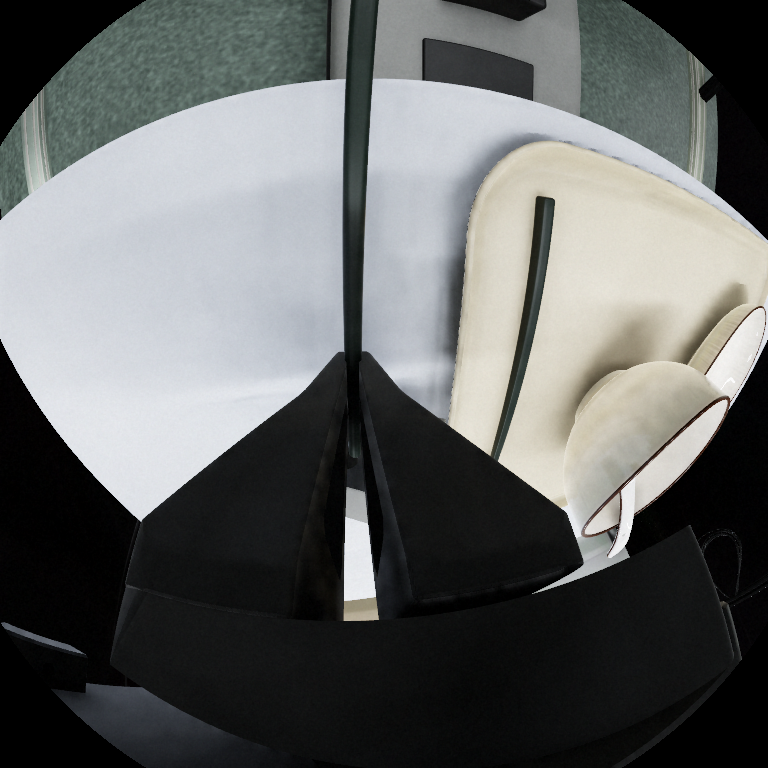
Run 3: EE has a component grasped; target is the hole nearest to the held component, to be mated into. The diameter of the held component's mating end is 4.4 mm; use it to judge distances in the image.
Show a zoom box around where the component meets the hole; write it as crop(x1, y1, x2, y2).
crop(310, 390, 410, 490)
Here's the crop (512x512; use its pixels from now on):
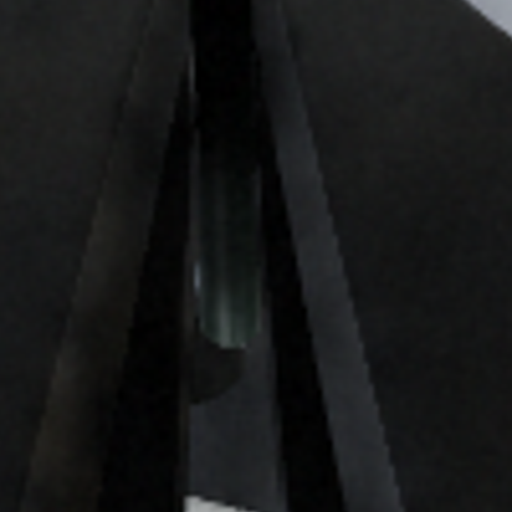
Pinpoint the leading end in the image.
(230, 328)
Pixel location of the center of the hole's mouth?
(189, 357)
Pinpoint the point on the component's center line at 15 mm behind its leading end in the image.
(226, 184)
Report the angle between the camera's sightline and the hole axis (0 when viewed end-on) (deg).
38
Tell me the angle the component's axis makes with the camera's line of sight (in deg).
37
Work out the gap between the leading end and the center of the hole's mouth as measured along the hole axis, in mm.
3.7
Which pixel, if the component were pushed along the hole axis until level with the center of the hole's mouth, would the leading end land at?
(236, 360)
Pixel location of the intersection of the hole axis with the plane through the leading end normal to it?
(183, 325)
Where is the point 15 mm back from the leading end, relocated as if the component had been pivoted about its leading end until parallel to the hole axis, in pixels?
(205, 182)
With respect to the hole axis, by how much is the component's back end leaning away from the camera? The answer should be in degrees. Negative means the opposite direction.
-2
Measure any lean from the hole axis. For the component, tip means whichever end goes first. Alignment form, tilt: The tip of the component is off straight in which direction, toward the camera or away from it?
The tip is off straight by 2° away from the camera.
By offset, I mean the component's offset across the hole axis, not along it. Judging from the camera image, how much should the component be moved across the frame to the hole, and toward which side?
3.2 mm toward the left
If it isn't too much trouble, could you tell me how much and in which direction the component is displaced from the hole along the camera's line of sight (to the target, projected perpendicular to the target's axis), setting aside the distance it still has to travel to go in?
1.0 mm toward the camera
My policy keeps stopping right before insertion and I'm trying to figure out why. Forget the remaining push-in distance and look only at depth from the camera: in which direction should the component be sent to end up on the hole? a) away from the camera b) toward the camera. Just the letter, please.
a
